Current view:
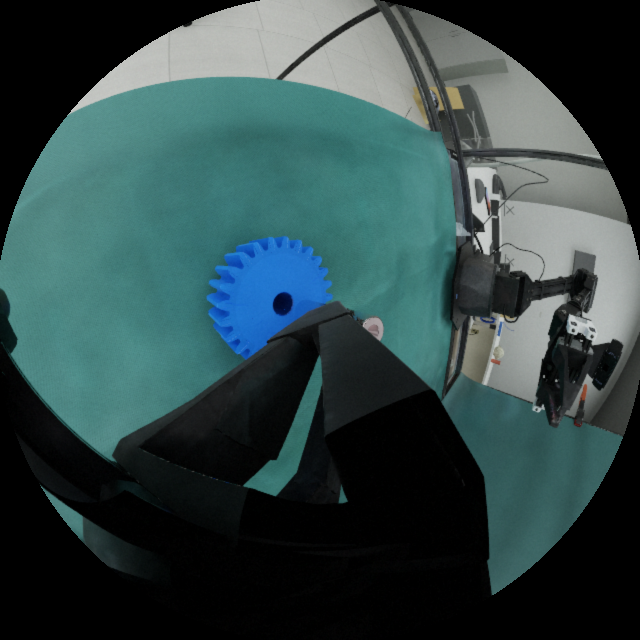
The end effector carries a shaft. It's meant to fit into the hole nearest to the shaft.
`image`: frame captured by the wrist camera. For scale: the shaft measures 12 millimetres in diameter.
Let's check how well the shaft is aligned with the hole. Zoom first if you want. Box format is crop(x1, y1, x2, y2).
crop(240, 250, 340, 350)
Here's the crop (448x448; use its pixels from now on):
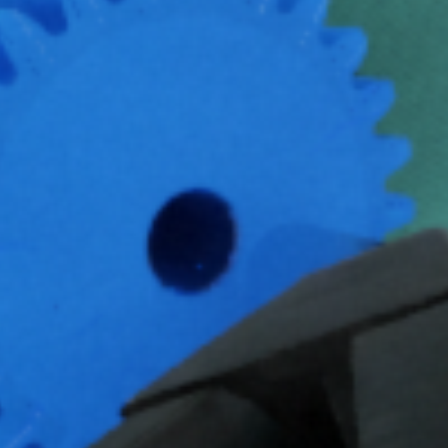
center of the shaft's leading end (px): x=289, y=272
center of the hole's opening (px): x=194, y=242
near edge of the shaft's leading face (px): x=246, y=258
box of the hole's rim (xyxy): [150, 192, 236, 291]
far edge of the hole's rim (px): x=234, y=255
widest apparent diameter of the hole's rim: 101 px
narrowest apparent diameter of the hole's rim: 84 px
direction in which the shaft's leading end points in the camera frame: [-0.53, -0.19, 0.83]
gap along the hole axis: 21.8 mm
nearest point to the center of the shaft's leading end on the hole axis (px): x=289, y=274
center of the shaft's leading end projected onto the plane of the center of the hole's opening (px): x=195, y=240
